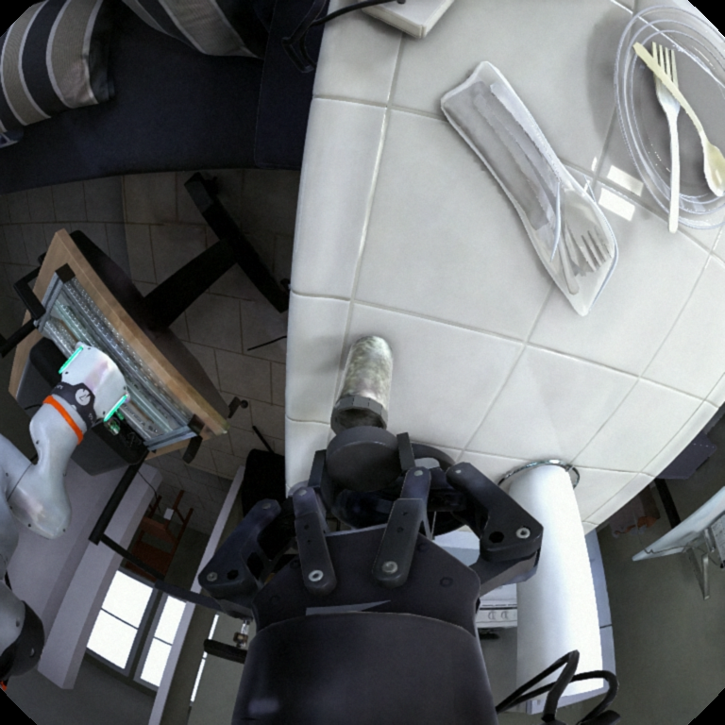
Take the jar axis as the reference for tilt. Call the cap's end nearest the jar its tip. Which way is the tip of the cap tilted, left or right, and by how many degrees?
Left, 10 degrees
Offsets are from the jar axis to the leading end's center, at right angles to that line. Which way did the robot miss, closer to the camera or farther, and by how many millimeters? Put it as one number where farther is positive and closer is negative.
-11.1 mm
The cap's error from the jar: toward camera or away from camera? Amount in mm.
Toward camera, 11.1 mm.
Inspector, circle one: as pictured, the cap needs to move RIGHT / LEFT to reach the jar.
Left
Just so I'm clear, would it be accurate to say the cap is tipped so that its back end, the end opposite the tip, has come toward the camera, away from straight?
Yes
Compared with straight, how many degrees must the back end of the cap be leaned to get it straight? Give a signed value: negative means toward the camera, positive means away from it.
+8°
